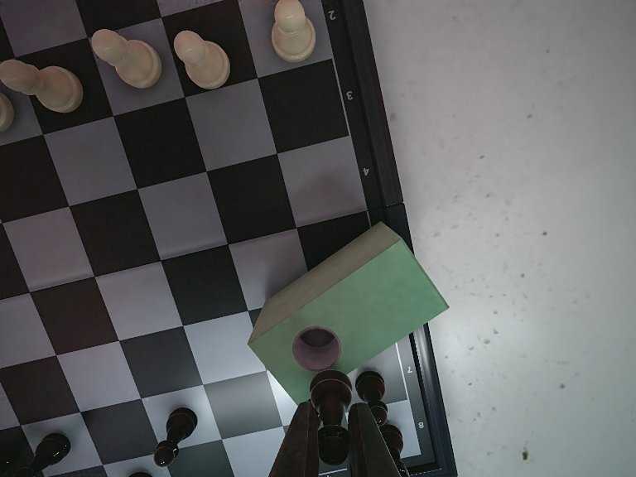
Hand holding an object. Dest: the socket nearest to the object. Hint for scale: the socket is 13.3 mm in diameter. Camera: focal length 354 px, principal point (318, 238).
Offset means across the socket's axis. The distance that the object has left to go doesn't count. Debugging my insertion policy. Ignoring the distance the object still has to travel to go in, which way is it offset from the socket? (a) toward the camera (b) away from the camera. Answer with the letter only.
b
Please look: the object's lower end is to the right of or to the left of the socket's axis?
right
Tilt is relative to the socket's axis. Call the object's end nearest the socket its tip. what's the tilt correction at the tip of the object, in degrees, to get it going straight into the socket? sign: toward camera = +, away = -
-12°
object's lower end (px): (330, 385)
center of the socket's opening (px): (316, 348)
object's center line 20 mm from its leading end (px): (333, 450)
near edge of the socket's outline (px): (316, 328)
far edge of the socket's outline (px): (317, 369)
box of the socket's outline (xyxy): [294, 328, 339, 369]
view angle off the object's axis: 45°
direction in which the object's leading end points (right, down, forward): [0.00, -0.39, 0.92]
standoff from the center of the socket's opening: 5.6 mm
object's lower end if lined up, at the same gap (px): (316, 358)
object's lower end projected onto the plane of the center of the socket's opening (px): (330, 374)
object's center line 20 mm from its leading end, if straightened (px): (333, 435)
